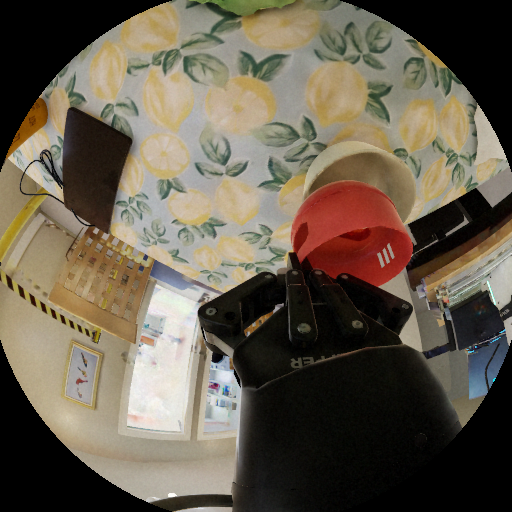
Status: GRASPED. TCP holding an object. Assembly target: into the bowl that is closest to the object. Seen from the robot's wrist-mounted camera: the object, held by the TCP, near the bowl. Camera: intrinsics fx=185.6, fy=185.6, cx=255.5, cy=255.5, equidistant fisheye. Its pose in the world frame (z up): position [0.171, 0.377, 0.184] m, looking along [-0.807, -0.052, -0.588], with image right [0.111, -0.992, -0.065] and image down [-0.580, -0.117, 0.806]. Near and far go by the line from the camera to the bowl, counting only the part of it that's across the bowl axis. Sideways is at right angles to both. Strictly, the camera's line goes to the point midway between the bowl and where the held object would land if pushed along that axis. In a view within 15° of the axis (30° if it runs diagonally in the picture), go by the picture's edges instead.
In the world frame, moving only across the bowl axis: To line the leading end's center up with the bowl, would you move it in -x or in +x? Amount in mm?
+x, 20.0 mm

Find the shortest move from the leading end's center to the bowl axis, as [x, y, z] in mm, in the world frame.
[20.0, -21.6, 0.0]

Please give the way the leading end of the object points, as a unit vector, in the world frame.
[0.01, 0.01, -1.00]
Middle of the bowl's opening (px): [363, 209]
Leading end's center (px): [341, 219]
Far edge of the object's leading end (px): [352, 243]
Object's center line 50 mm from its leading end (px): [352, 254]
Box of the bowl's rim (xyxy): [303, 152, 414, 247]
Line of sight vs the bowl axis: 46°
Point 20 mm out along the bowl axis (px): [369, 221]
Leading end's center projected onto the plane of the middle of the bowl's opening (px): [340, 218]
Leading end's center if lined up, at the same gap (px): [364, 210]
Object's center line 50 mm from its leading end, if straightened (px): [352, 254]
